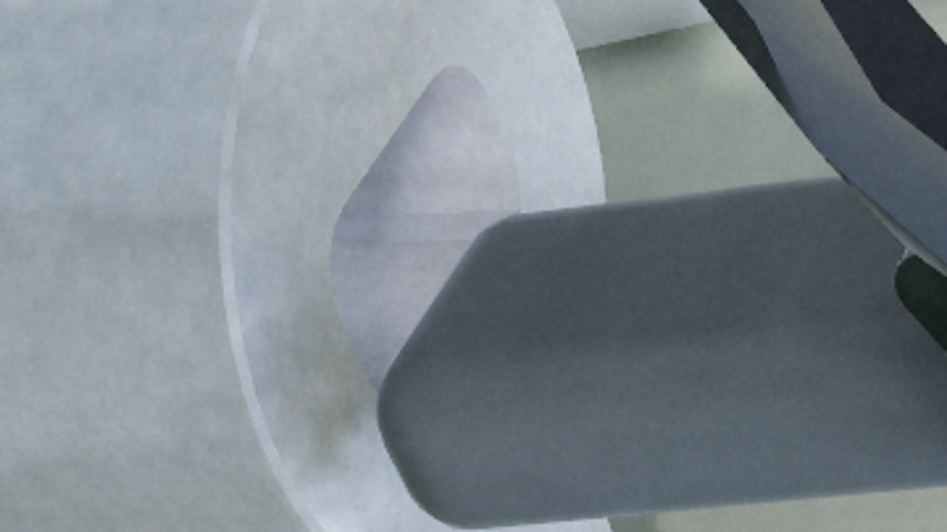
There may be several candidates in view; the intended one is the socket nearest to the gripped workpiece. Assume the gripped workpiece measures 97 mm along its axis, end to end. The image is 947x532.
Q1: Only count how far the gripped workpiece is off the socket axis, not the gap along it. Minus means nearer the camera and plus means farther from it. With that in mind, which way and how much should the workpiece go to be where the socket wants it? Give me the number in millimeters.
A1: +13.9 mm

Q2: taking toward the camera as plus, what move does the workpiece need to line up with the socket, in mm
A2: -13.9 mm

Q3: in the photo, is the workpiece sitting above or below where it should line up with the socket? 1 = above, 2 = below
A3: 2

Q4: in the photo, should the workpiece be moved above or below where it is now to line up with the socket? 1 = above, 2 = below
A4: 1

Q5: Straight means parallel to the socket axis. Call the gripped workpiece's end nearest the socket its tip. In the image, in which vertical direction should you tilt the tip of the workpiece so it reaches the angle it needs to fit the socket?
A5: Up

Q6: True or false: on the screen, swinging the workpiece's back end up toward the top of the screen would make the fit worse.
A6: True

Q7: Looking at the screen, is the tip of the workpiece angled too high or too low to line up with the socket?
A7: Too low
